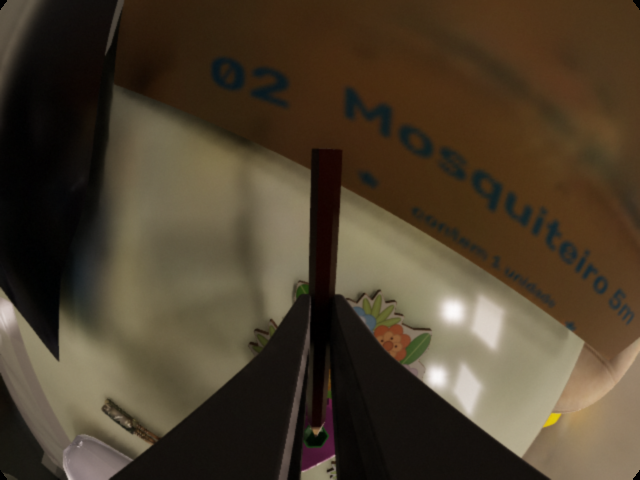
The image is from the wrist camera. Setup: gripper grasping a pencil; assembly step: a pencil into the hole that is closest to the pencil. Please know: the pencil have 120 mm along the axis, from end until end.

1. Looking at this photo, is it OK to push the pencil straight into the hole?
Not yet. Tilt the pencil's tail end 4 degrees left and 24 degrees down in the image, pivoting on its leading end. Then slide it straight in.
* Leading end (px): (315, 436)
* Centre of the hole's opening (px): (314, 436)
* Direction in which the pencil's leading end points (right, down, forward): [-0.03, 0.95, 0.32]
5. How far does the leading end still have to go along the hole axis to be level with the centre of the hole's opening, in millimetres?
Hard to tell from nearly end-on: roughly 0 to 3 mm. A look from the side would help.
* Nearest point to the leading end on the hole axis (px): (314, 436)
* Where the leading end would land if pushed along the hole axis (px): (315, 437)
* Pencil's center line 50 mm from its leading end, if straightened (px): (306, 421)
